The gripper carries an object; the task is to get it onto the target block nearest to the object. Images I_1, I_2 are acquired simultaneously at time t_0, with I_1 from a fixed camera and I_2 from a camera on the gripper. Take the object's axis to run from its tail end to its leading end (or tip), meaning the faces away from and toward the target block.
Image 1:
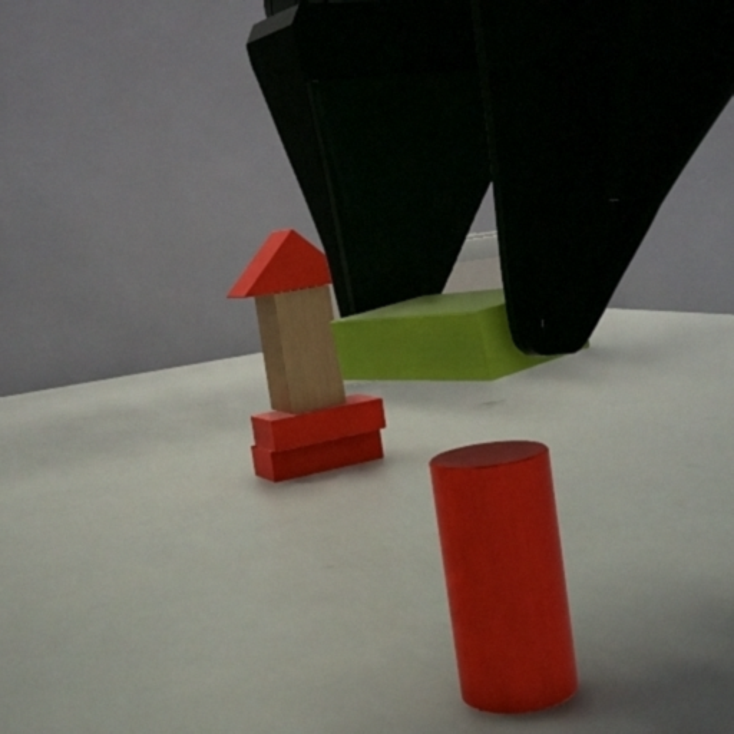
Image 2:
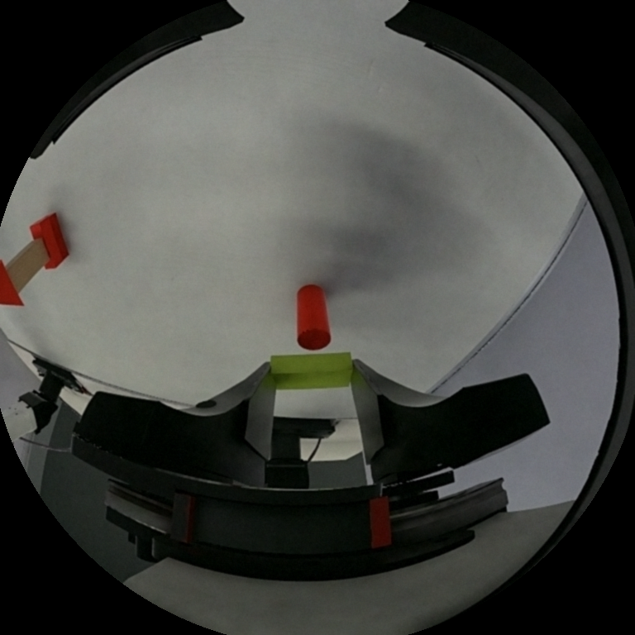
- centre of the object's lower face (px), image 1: (459, 365)
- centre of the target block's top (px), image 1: (488, 453)
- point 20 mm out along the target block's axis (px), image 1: (475, 356)
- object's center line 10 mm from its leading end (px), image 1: (449, 317)
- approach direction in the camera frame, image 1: [0.14, 0.98, 0.12]
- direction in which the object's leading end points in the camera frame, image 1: [0.21, 0.97, 0.13]
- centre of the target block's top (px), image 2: (314, 340)
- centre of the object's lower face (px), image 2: (311, 363)
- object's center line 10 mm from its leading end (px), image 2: (311, 377)
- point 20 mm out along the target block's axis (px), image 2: (316, 363)
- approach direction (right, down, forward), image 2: [-0.07, -0.70, 0.71]
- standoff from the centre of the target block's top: 18.5 mm
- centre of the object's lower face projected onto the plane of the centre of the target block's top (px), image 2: (309, 342)
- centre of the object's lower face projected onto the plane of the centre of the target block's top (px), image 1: (471, 454)

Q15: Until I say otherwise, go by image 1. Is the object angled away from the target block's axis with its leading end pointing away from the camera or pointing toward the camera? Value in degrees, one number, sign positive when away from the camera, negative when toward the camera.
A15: 1

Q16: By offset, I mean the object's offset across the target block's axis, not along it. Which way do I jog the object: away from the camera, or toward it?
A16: toward

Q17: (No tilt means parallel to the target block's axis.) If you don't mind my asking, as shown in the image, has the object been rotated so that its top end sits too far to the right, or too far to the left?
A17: Its top end sits 4° too far to the left.

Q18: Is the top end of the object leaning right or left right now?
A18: Left
